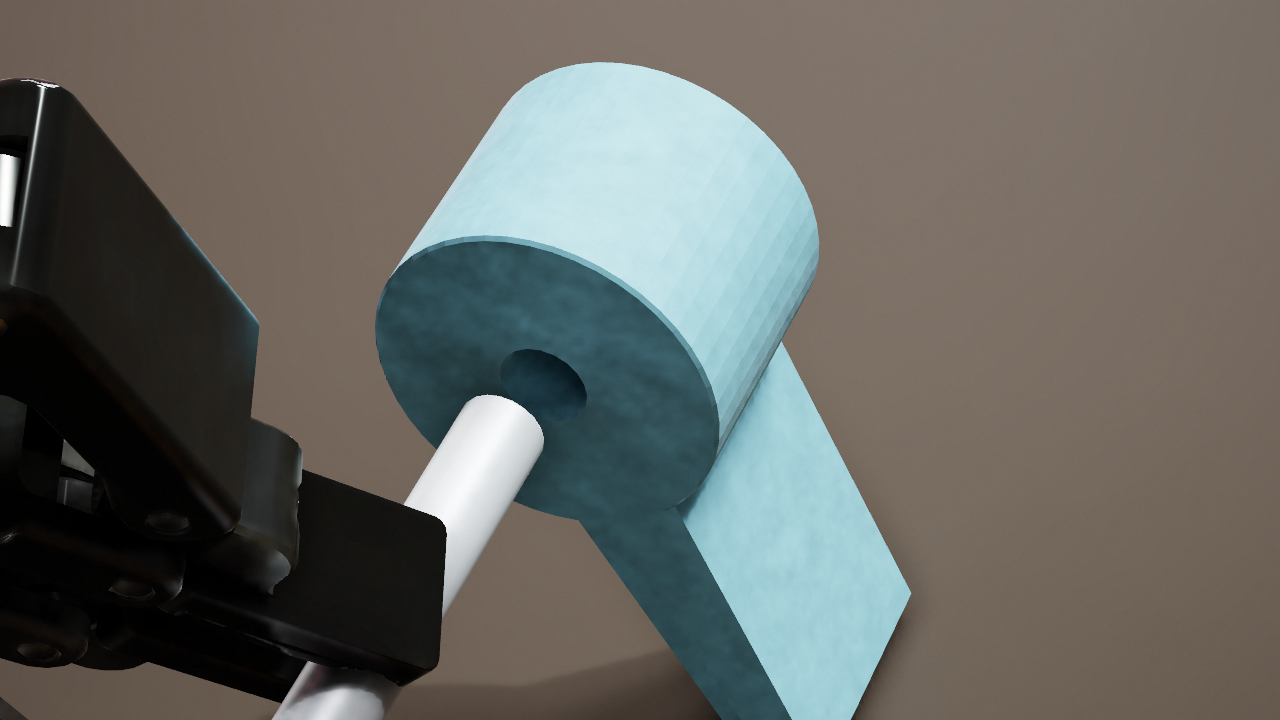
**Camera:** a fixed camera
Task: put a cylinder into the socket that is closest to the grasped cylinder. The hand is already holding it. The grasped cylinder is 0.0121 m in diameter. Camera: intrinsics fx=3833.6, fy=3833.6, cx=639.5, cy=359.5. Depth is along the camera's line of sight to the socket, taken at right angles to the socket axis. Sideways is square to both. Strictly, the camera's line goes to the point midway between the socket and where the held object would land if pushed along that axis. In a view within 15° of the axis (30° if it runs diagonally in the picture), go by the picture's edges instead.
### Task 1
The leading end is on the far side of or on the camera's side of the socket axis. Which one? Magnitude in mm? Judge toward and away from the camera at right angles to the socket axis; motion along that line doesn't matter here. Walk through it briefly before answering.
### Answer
Leading end at (503, 427), socket at (543, 385)
Gap along the axis ≈ 12.8 mm
Pushed straight in, it lands at (540, 366)
Its miss has a component of 14.4 px towards the camera
Scale that way ≈ 4.82 px/mm
Offset = 14.4 / 4.82 = 3.0 mm
Answer: Camera's side, 3.0 mm
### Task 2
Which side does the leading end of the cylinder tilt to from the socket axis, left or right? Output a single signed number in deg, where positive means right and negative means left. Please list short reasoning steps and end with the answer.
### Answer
Leading end at (503, 427)
50 mm back along its center line: (346, 689)
If it were straight, that would be at (345, 686)
The difference has a component of 2.7 px right
At about 7.96 px/mm, that's 2.7 / 7.96 = 0.3 mm
Its tail end leans asin(0.3 / 50) = 0° that way
Answer: 0
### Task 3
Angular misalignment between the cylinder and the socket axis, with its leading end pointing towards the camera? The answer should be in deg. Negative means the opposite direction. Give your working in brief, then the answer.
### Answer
If it were straight, the cylinder would be seen about 50° from end-on
It's seen about 50° from end-on
Its tail end leans 50 - 50 = 0°
Answer: 0
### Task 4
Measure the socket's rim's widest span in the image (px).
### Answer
94 px
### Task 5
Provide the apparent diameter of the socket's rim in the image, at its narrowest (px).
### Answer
62 px
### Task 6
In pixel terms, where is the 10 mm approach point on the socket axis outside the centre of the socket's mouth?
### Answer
(514, 432)
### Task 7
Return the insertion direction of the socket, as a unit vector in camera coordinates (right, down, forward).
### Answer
[0.37, -0.64, 0.67]
